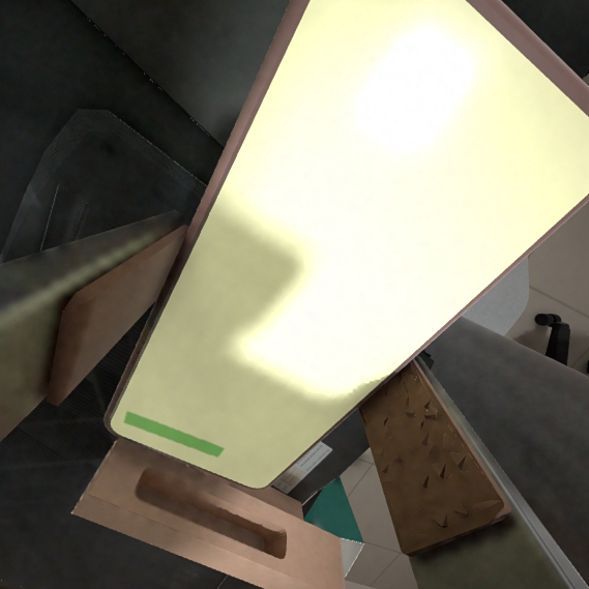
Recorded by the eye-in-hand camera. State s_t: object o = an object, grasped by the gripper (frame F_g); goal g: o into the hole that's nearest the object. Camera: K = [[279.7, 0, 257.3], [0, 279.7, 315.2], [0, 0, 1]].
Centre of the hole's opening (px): [217, 514]
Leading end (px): [186, 456]
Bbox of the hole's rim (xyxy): [131, 464, 287, 561]
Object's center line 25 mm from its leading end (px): [210, 424]
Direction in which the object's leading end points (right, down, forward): [-0.50, 0.74, 0.45]
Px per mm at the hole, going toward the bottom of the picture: 2.5

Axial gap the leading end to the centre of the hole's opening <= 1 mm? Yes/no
No
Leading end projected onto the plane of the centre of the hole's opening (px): [171, 470]

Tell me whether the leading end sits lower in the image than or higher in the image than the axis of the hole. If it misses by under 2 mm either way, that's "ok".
Higher

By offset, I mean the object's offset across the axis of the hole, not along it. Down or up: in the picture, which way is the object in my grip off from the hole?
up

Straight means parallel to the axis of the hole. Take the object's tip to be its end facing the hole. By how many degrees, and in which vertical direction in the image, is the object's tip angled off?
7° down

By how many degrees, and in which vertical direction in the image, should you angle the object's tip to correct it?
7° up

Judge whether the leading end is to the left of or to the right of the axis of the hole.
Left

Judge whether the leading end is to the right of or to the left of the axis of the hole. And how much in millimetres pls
Left, 27 mm

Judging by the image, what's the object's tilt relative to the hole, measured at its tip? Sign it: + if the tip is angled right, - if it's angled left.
3°

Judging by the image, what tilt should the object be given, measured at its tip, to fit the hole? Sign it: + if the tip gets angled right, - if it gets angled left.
-3°
